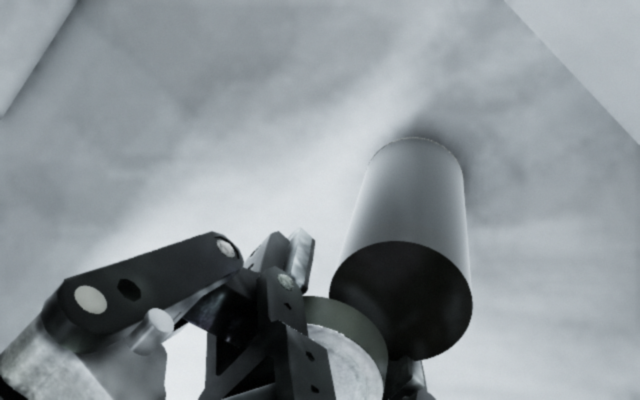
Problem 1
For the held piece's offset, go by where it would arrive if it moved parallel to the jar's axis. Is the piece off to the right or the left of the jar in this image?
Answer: The left
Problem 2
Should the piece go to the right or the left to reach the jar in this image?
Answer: The right
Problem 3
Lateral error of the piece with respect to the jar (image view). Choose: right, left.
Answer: Left
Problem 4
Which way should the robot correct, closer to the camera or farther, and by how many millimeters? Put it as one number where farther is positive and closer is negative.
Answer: -20.2 mm
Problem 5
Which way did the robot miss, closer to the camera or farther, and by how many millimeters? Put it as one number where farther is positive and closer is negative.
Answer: +20.2 mm
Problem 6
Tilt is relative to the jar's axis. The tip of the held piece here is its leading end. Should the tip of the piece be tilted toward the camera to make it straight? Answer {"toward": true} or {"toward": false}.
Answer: {"toward": false}
